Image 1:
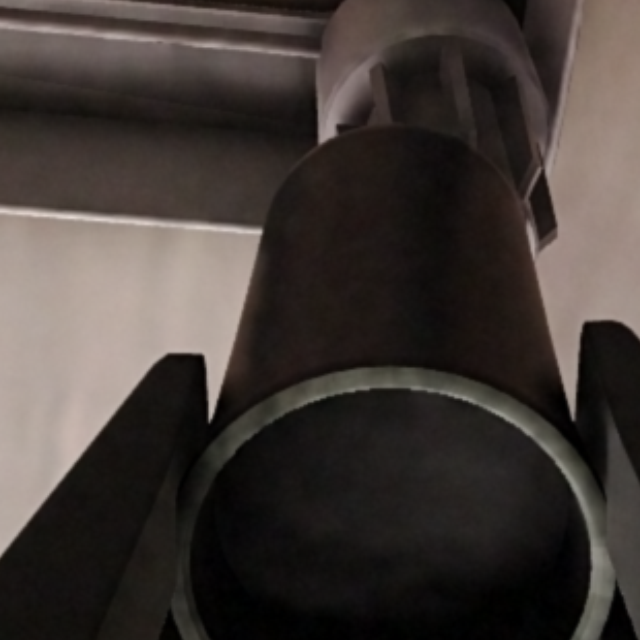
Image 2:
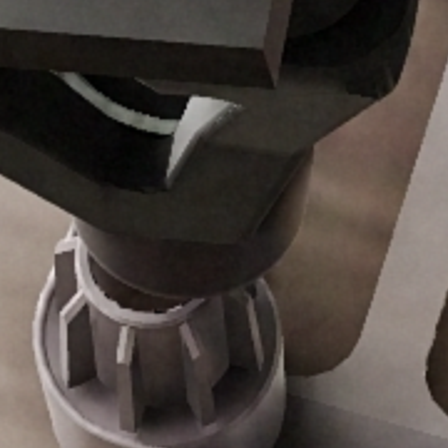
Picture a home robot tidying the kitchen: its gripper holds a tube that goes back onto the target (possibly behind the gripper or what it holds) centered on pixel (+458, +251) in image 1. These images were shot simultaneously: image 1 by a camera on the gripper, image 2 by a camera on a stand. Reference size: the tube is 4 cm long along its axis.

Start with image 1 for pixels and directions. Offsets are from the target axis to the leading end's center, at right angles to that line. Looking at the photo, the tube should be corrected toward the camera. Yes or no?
No
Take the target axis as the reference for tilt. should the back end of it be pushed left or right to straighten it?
right
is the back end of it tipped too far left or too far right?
left
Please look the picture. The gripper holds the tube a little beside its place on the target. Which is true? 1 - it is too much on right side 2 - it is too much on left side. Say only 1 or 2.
2
